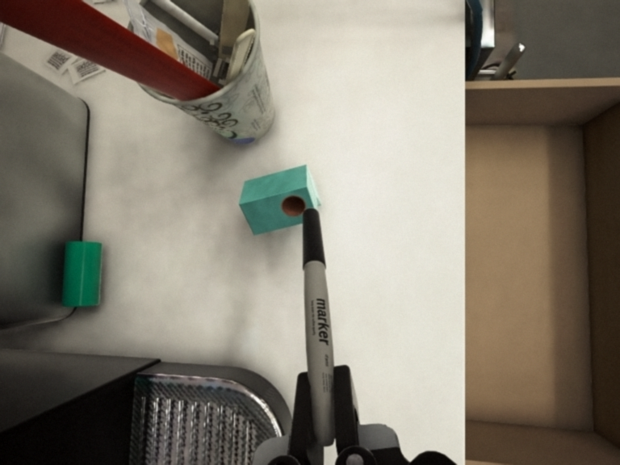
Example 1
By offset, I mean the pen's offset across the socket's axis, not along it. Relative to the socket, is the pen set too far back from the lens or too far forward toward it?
Too far forward toward the lens, 5.7 mm.
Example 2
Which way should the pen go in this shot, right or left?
It should go left.
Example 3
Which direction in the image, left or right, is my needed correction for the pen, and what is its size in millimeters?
Left, 11.6 mm
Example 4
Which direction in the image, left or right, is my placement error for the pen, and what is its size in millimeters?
Right, 11.6 mm
